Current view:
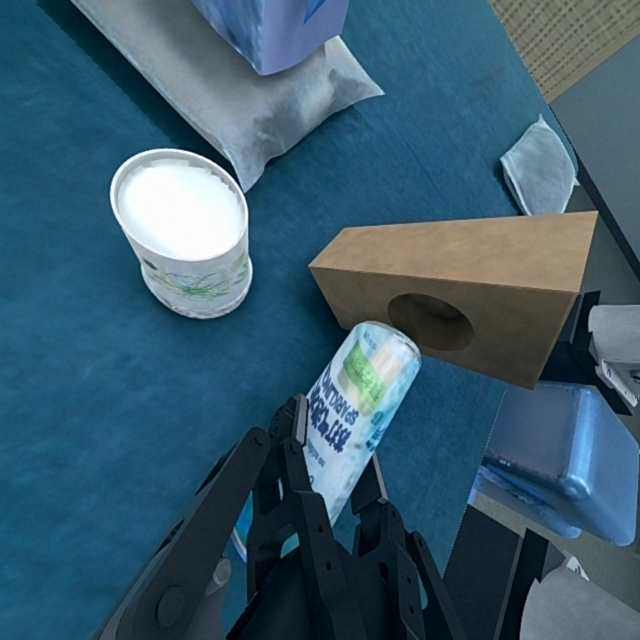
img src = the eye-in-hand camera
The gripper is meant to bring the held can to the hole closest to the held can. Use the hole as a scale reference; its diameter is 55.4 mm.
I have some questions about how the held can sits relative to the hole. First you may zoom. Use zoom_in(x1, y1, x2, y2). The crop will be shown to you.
zoom_in(210, 190, 540, 520)
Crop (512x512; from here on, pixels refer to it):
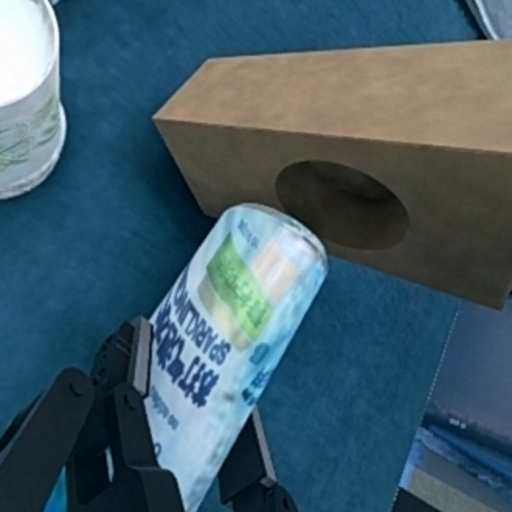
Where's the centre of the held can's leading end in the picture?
[278, 233]
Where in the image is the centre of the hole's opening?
[334, 208]
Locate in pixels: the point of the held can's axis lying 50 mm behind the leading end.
[223, 320]
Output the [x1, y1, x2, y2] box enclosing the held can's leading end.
[235, 201, 327, 263]
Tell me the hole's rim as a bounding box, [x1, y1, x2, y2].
[275, 160, 410, 250]
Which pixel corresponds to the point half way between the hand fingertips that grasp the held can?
[183, 375]
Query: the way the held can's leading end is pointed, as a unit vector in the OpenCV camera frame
[0.58, -0.77, 0.28]
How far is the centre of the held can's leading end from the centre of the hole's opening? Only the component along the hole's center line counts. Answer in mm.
11.7 mm
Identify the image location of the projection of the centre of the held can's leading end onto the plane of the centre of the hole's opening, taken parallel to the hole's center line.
[289, 215]
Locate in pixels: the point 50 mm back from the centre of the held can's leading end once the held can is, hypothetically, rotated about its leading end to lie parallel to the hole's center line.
[224, 319]
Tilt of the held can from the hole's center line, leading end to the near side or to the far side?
near side
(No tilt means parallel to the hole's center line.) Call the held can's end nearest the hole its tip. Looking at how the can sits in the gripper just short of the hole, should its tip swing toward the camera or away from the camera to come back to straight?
Its tip should swing 6° away from the camera.
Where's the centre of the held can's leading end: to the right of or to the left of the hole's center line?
left
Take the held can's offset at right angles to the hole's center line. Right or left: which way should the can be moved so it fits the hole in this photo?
right
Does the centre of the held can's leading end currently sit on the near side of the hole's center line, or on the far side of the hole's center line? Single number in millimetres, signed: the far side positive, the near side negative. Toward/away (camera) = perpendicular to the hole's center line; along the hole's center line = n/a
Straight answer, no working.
23.8
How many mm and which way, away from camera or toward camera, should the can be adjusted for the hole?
23.8 mm toward the camera.
